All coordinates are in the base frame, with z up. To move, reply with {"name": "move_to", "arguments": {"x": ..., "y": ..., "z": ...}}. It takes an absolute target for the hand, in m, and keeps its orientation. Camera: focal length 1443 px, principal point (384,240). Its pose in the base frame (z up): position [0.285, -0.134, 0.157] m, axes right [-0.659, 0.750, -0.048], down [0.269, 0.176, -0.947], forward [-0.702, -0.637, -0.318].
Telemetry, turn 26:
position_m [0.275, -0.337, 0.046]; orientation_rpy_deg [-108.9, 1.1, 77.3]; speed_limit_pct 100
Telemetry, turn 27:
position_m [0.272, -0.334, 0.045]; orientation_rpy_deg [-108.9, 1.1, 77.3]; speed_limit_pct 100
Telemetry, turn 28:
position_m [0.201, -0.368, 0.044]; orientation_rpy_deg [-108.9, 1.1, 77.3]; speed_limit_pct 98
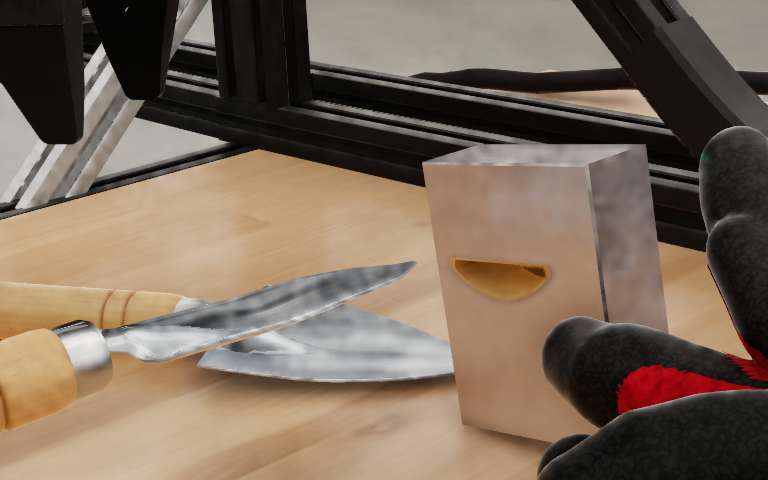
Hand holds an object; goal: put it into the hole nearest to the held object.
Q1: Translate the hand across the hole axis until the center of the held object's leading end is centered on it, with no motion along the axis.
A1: {"name": "move_to", "arguments": {"x": 0.202, "y": -0.359, "z": 0.037}}
